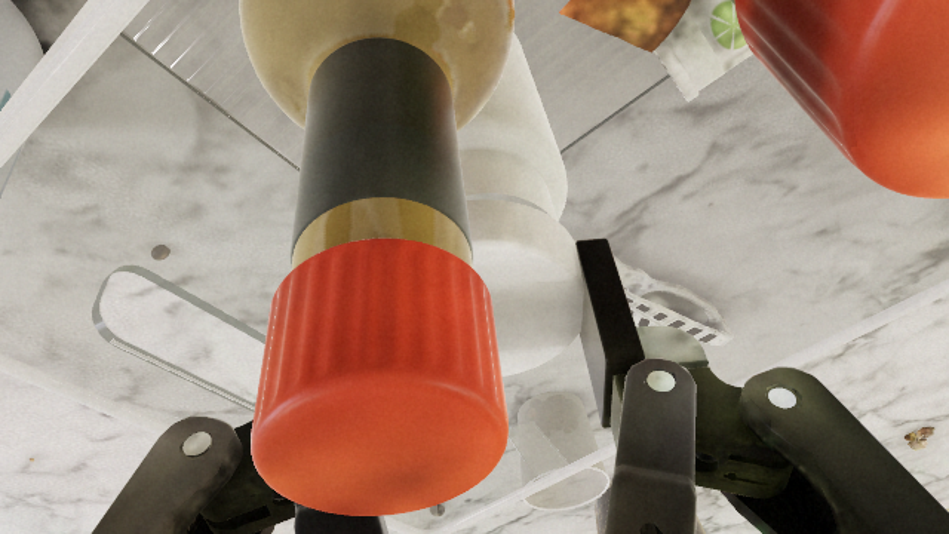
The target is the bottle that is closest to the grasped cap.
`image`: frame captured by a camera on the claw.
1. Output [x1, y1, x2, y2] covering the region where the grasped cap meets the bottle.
[350, 120, 670, 440]
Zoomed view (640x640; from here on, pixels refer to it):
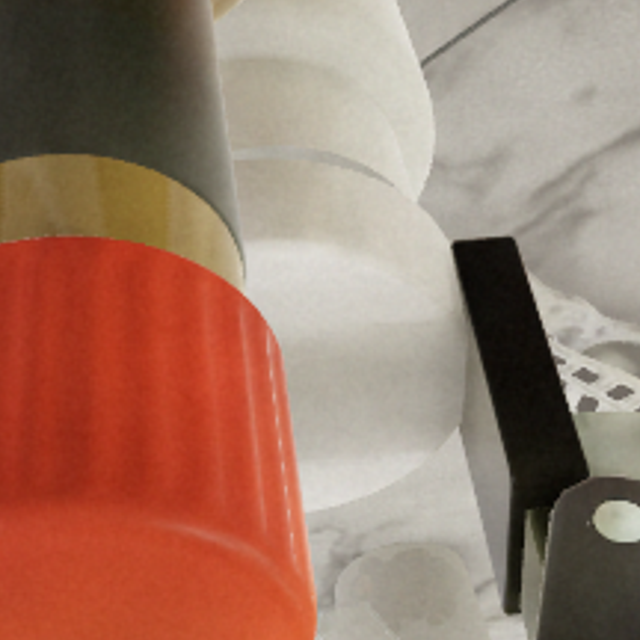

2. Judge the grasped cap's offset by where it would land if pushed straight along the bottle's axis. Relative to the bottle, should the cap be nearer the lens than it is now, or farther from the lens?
Farther

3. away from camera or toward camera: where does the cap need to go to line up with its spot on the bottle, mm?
away from camera, 1.8 mm

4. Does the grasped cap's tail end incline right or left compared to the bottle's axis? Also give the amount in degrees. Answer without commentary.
Left, 4°

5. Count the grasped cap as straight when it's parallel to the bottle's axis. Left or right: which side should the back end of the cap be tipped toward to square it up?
Right
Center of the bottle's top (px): (263, 279)
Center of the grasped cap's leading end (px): (260, 308)
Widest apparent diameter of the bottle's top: 337 px
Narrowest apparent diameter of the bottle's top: 241 px
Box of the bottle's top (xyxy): [94, 147, 428, 392]
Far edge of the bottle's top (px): (281, 389)
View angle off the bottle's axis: 44°
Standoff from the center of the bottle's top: 6.6 mm
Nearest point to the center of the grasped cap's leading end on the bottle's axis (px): (269, 318)
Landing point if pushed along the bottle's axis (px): (253, 270)
